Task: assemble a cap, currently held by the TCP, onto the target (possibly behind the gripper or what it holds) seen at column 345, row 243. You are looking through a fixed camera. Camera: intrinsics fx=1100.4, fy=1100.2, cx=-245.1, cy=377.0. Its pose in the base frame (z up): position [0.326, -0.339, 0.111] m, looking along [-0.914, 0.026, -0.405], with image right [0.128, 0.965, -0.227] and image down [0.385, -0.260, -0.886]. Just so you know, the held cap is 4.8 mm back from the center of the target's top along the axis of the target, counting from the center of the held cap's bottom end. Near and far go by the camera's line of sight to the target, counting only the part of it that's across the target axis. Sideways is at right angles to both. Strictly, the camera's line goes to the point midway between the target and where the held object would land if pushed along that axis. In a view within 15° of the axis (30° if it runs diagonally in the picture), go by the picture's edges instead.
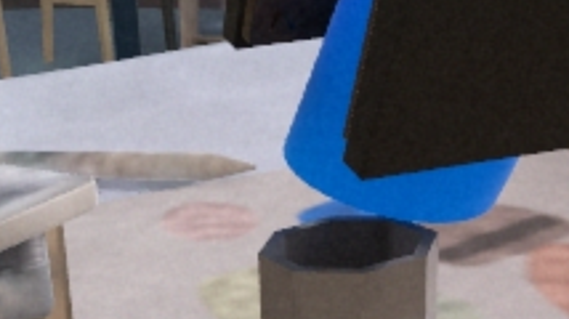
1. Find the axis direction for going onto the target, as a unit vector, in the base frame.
[0.00, 0.00, -1.00]
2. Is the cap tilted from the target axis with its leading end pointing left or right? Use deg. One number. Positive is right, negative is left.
-20
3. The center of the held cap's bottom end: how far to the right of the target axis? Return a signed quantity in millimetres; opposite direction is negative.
+4.2
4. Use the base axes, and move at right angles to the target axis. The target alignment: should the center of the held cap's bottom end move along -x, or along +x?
+x
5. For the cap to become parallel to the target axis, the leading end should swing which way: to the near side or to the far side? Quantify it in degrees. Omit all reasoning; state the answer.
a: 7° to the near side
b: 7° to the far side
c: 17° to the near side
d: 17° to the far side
a
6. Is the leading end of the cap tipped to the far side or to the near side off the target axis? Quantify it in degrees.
far side, 7°
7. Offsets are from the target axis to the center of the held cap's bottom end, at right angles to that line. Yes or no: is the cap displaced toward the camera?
No
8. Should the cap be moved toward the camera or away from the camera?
toward the camera
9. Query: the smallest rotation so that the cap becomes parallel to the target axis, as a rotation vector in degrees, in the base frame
[13, -17, 0]
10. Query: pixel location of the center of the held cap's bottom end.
[385, 172]
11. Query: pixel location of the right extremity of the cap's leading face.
[495, 195]
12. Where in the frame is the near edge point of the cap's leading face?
[382, 217]
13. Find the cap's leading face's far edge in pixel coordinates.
[389, 132]
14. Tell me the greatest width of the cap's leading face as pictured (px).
219 px
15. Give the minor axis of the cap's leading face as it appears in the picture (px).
84 px
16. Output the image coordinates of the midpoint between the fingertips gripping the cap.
[399, 74]
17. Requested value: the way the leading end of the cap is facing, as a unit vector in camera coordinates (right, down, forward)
[-0.04, 0.77, 0.64]
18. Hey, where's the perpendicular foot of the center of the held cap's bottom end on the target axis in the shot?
[345, 204]
